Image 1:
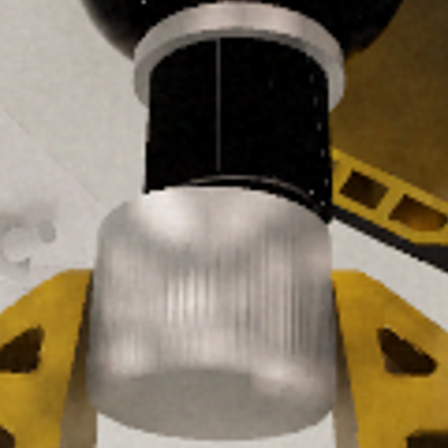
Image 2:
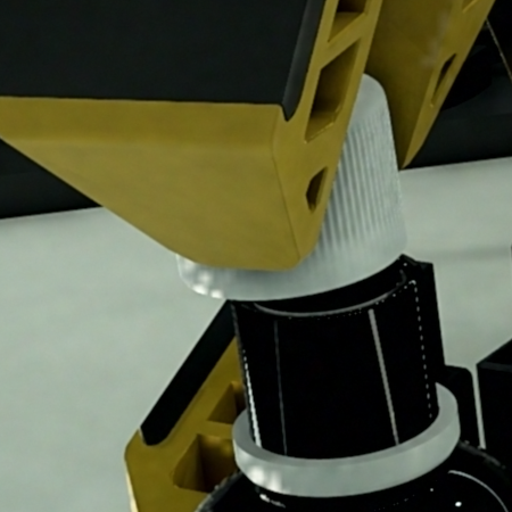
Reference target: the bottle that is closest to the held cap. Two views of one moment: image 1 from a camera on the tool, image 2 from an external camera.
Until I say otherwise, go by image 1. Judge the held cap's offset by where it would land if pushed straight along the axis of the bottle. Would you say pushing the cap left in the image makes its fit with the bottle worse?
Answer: Yes
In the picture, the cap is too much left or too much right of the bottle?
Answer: Too much left
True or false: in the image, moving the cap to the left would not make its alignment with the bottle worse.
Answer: False
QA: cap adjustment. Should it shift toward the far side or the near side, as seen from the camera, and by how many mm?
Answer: Far side, 2 mm
